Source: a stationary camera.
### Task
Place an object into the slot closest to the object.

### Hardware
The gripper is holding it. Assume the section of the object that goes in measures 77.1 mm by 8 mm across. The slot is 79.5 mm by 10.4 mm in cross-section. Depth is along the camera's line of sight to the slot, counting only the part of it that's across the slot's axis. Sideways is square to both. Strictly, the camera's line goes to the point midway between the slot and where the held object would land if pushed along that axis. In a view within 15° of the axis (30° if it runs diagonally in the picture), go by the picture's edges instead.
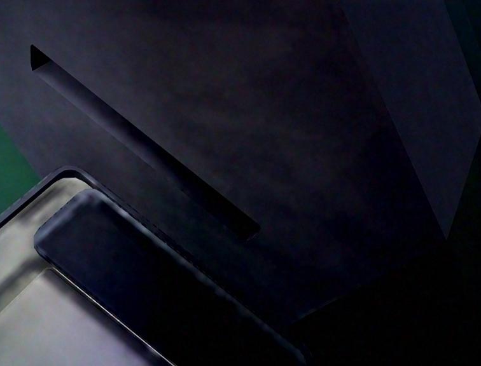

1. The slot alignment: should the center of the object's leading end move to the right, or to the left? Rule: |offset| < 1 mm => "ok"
Left
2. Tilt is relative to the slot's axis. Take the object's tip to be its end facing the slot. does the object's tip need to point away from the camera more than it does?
yes
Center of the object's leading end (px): (189, 259)
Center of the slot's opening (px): (140, 144)
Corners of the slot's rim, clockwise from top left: (30, 42), (262, 227), (247, 243), (30, 69)
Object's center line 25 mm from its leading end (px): (122, 344)
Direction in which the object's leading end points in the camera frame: [0.54, -0.63, 0.56]
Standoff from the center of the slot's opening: 17.3 mm
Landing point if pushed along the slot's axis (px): (225, 214)
